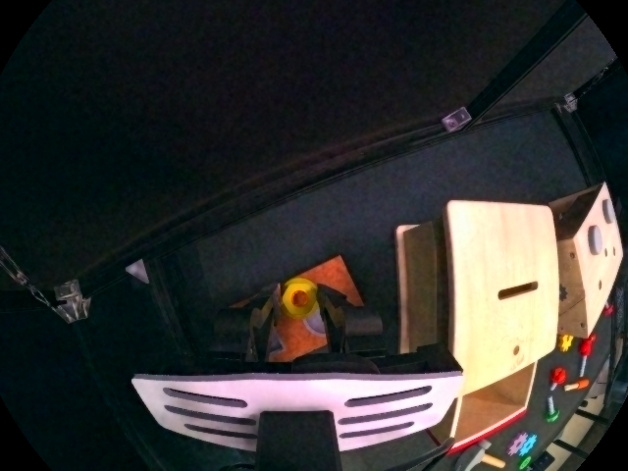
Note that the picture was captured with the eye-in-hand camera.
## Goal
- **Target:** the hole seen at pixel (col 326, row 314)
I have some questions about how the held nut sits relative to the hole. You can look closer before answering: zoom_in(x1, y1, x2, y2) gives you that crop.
zoom_in(230, 230, 370, 370)
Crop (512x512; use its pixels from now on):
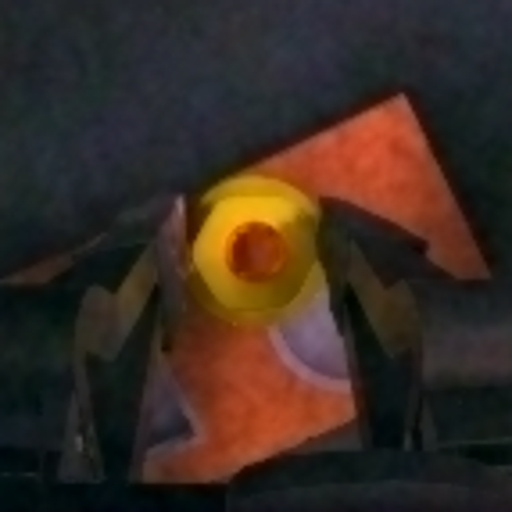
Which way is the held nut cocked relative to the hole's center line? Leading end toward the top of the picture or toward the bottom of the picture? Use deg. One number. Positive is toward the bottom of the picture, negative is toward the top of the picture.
6
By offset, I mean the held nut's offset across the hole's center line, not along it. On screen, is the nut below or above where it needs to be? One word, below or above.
above
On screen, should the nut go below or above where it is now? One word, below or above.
below
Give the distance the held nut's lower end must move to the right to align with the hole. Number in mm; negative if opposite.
25.3
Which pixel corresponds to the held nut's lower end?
(254, 251)
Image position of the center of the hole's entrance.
(352, 310)
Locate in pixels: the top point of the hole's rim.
(352, 237)
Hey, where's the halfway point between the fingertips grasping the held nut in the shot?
(253, 216)
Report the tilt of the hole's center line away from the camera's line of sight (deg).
12 deg
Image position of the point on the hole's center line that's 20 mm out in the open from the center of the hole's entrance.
(361, 324)
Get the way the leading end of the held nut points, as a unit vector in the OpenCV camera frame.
[-0.06, 0.25, 0.97]
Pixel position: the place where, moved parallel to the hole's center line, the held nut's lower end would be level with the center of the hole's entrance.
(254, 241)
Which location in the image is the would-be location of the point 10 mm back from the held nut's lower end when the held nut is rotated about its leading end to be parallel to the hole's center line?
(254, 256)
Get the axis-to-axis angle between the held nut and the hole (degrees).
6 deg
